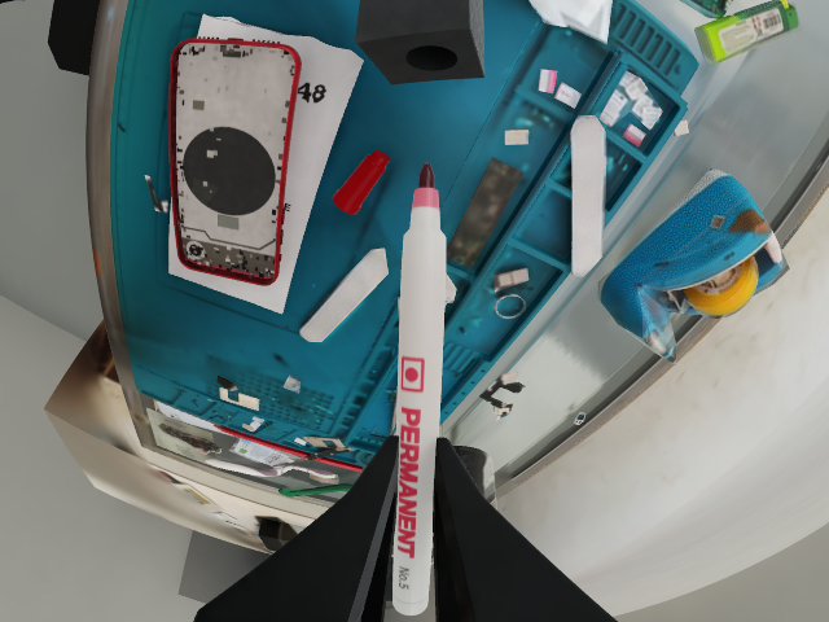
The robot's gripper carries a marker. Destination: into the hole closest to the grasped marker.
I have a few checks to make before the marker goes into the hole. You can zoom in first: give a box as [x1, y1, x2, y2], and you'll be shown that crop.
[260, 0, 620, 360]
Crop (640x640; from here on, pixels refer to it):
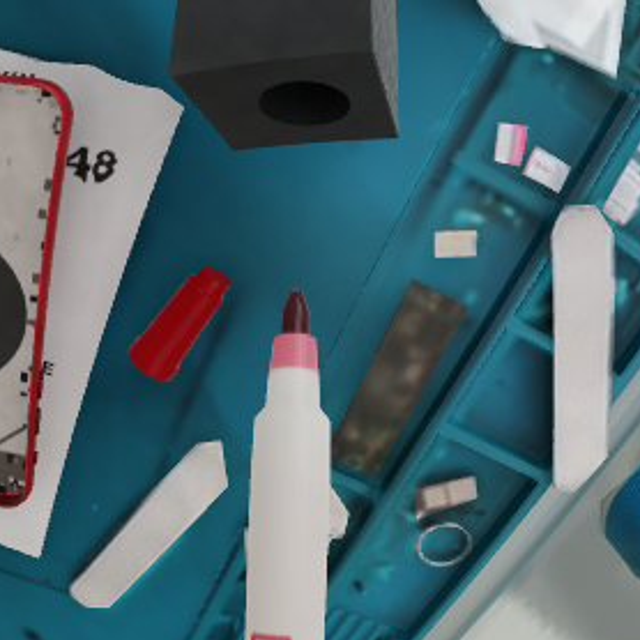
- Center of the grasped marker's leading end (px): (296, 289)
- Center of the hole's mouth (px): (304, 104)
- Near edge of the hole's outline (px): (305, 81)
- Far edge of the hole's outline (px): (303, 125)
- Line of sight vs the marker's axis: 70°
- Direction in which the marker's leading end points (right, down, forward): [0.04, -1.00, -0.02]

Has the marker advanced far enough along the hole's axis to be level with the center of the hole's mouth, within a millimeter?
No
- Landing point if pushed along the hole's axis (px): (303, 104)
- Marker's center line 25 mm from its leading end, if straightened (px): (290, 443)

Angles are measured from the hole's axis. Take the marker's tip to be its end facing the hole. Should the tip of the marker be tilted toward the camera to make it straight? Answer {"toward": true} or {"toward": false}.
{"toward": true}

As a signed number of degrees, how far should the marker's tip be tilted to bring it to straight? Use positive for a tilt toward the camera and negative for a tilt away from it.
+5°

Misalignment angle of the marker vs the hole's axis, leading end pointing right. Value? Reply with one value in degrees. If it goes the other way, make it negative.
0
